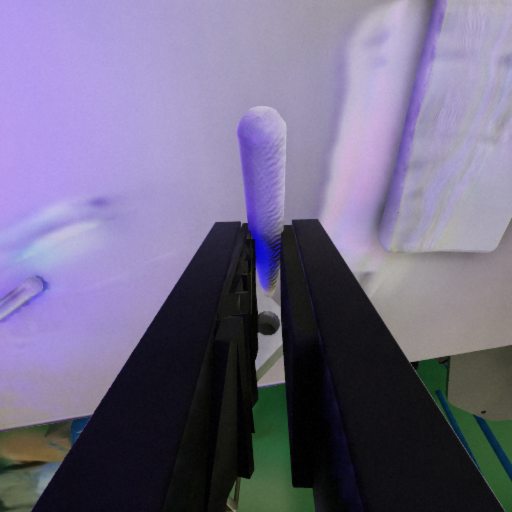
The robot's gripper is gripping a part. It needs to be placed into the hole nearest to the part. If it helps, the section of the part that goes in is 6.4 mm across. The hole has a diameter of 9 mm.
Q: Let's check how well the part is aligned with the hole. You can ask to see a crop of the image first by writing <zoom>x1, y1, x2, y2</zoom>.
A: <zoom>180, 230, 330, 380</zoom>
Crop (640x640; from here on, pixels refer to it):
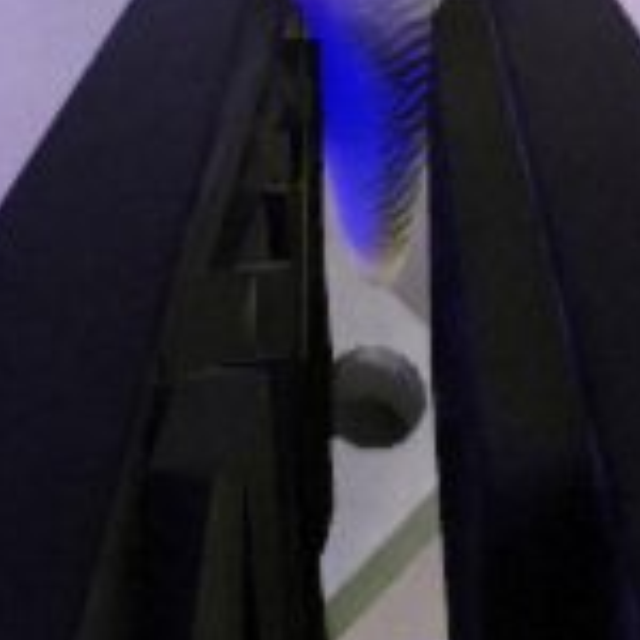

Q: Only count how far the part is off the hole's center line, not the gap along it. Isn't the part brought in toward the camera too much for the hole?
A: No

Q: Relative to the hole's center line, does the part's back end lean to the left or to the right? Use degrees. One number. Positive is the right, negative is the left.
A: -5

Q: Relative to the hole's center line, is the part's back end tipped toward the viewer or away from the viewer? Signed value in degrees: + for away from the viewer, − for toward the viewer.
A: 4

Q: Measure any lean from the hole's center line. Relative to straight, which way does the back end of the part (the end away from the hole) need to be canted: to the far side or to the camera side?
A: Camera side
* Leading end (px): [379, 271]
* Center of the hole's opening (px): [373, 396]
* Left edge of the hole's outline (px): [319, 386]
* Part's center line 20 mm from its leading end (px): [374, 131]
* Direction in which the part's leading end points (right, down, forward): [0.05, 0.54, 0.84]
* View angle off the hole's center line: 17°
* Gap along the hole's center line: 16.6 mm
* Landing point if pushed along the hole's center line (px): [368, 341]
